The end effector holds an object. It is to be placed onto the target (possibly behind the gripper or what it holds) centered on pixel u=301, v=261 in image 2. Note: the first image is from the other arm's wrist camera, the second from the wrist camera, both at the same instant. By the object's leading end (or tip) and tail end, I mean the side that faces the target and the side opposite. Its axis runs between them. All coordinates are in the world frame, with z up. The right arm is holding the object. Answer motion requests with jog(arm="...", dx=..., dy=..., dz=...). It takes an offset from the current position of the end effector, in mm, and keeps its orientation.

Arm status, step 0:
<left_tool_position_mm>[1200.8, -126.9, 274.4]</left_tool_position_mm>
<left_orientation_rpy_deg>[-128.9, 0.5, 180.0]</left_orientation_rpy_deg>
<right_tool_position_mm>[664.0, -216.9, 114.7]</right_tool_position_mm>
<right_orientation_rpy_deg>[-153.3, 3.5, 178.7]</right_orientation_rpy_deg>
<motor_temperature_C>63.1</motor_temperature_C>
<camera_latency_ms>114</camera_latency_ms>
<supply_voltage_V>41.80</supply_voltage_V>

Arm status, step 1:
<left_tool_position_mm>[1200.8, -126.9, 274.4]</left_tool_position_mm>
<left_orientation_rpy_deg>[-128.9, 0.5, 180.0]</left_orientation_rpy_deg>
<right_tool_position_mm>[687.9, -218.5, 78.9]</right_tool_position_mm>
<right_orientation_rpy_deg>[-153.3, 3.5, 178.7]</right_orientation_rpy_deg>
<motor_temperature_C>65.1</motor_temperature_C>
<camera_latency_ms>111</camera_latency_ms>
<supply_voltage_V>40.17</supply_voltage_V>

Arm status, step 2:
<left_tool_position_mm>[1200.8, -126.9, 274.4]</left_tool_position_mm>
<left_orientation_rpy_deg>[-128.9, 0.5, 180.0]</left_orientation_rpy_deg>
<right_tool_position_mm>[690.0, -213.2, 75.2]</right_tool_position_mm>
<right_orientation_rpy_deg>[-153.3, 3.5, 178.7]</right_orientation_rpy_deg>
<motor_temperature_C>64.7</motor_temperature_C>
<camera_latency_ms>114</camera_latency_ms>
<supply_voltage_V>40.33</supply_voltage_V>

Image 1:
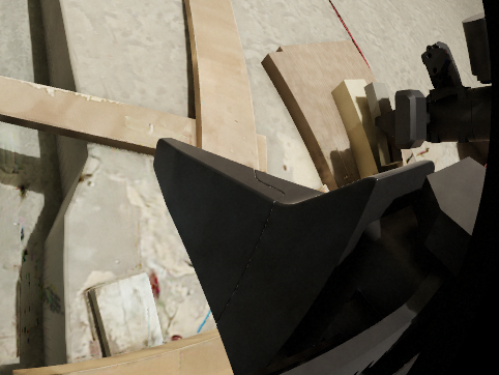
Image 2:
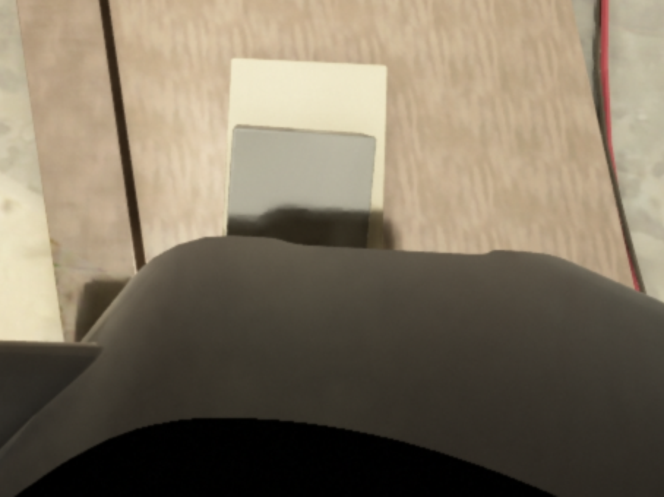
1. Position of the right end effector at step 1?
[687.9, -218.5, 78.9]

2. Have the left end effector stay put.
jog(arm="left", dx=0.0, dy=0.0, dz=0.0)
